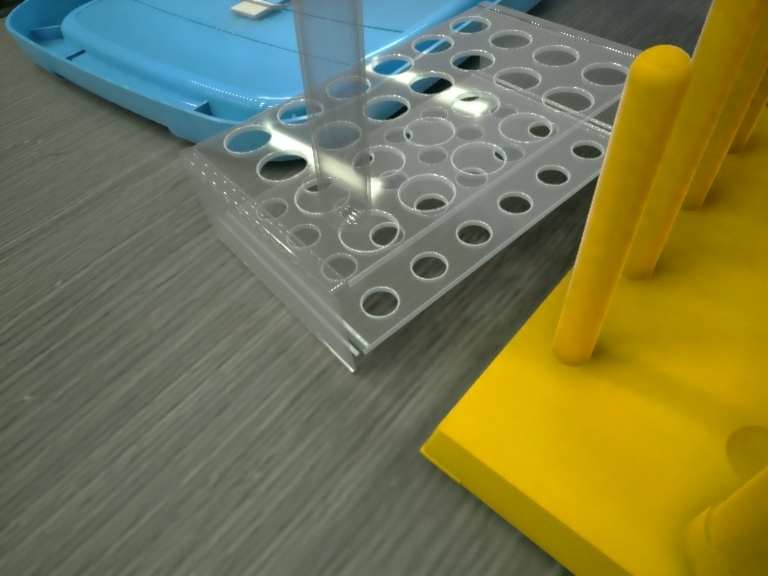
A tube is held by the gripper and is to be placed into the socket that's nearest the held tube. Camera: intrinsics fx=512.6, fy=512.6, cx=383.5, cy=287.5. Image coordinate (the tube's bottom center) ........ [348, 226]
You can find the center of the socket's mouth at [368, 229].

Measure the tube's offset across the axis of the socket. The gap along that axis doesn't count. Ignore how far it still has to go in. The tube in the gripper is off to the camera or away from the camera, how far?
Away from the camera, 1.2 mm.

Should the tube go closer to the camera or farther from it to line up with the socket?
Closer

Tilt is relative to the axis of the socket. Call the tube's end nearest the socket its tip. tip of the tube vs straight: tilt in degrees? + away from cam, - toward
-3°

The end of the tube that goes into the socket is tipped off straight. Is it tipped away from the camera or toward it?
toward

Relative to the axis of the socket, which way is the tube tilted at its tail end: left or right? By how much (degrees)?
4 deg right
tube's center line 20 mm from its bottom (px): [341, 151]
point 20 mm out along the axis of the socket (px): [357, 158]
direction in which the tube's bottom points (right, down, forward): [0.02, 0.69, 0.73]
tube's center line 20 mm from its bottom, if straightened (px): [334, 155]
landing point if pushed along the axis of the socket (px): [348, 229]
